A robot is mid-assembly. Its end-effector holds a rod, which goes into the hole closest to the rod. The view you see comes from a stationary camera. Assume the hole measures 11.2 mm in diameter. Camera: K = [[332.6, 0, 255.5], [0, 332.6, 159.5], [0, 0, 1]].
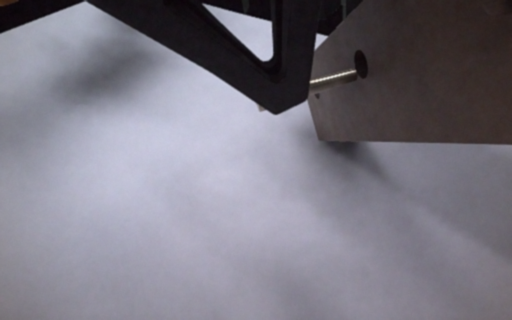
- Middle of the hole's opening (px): (360, 64)
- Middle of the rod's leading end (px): (355, 73)
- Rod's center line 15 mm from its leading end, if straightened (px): (319, 84)
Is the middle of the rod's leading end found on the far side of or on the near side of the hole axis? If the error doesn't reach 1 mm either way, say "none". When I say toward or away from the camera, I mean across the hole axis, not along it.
Far side
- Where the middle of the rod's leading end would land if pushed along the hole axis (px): (360, 72)
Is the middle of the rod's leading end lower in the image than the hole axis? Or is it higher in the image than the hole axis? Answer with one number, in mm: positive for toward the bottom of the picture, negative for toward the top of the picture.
2.8
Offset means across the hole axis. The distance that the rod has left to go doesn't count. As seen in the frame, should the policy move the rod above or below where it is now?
Above
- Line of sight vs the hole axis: 66°
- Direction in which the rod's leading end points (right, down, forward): [0.96, -0.28, 0.04]
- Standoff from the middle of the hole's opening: 2.3 mm
